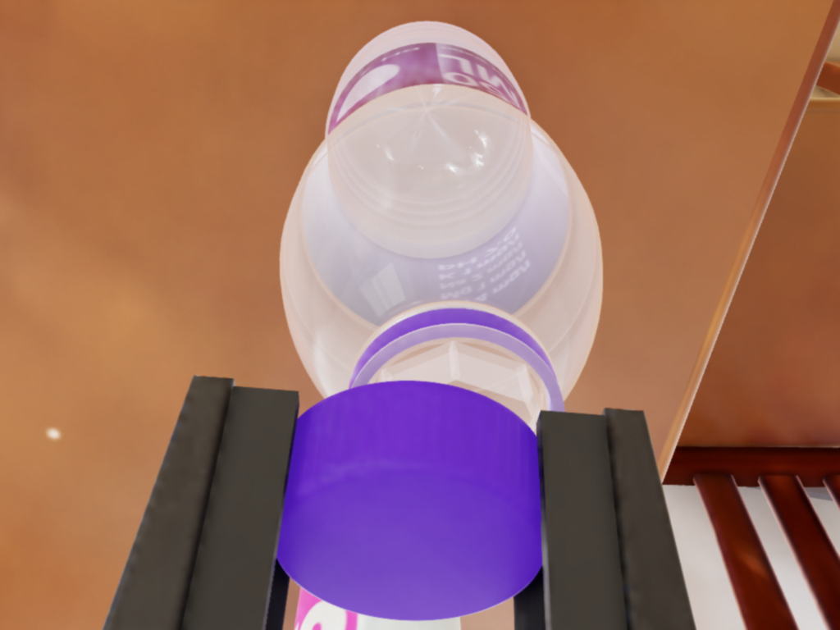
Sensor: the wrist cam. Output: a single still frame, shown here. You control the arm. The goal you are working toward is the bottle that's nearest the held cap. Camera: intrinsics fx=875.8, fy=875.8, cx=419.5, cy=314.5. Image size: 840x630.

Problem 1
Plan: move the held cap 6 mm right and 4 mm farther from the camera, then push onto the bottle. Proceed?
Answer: Not yet. Tilt the held cap's rear end 3 degrees right and 17 degrees closer to the camera, pivoting on its leading end. Then make that move, and push it straight on.
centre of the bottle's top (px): x=458, y=461
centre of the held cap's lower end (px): x=412, y=470
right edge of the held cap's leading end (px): x=545, y=470
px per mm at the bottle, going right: 7.6
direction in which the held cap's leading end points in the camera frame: [0.03, -0.67, 0.74]
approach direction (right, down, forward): [-0.01, -0.42, 0.91]
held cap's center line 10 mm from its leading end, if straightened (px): x=412, y=522
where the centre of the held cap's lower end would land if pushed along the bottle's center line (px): x=412, y=440
